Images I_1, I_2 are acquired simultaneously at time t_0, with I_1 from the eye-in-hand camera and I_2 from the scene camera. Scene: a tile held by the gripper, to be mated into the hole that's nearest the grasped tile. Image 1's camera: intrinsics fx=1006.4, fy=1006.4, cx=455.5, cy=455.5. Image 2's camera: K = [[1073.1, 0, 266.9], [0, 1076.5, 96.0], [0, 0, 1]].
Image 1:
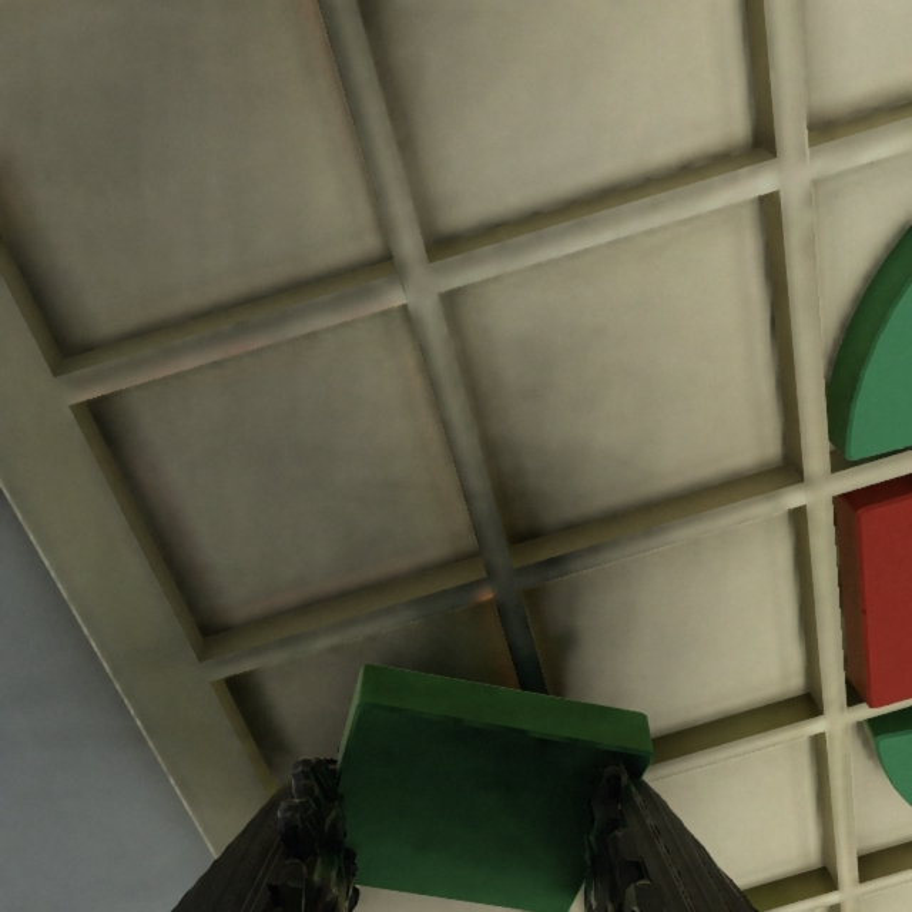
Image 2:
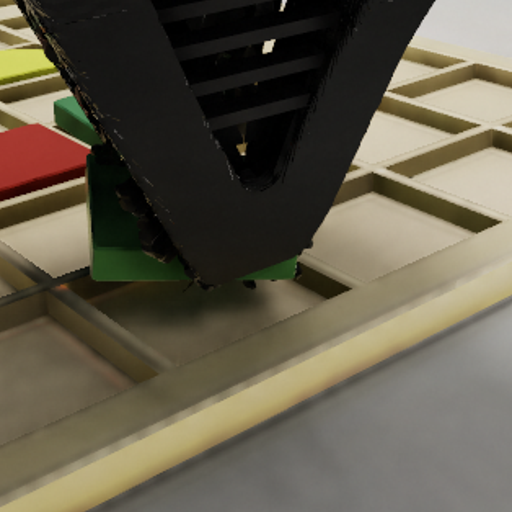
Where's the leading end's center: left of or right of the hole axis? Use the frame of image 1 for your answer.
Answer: right

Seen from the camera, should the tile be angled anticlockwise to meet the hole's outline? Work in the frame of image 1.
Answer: Yes

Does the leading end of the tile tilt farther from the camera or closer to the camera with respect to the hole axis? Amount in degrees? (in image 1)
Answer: 5 degrees closer

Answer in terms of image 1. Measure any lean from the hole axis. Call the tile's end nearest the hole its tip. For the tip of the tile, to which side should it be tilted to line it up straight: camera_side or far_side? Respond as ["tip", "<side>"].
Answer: ["tip", "far_side"]

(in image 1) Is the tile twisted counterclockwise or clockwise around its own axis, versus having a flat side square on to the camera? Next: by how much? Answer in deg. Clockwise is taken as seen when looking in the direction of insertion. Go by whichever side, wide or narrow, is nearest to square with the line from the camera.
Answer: 14 degrees clockwise

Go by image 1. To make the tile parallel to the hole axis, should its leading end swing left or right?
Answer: left

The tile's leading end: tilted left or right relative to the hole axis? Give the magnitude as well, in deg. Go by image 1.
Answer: 9 degrees right
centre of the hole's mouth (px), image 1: (392, 742)
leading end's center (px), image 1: (472, 777)
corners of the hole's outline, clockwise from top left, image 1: (205, 680), (494, 596), (554, 796), (303, 868)
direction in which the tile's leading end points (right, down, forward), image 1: [0.02, -0.57, 0.82]
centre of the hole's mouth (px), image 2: (205, 286)
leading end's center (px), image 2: (183, 227)
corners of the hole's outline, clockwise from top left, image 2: (62, 284), (227, 223), (354, 289), (176, 368)
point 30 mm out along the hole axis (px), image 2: (190, 68)
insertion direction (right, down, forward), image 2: [0.04, 0.95, 0.31]
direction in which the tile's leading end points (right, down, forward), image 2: [-0.11, 0.91, 0.39]
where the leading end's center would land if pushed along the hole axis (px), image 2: (186, 265)
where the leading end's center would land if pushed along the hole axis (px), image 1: (464, 734)

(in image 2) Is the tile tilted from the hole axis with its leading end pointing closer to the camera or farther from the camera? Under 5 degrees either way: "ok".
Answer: farther

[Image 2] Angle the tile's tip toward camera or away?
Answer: toward
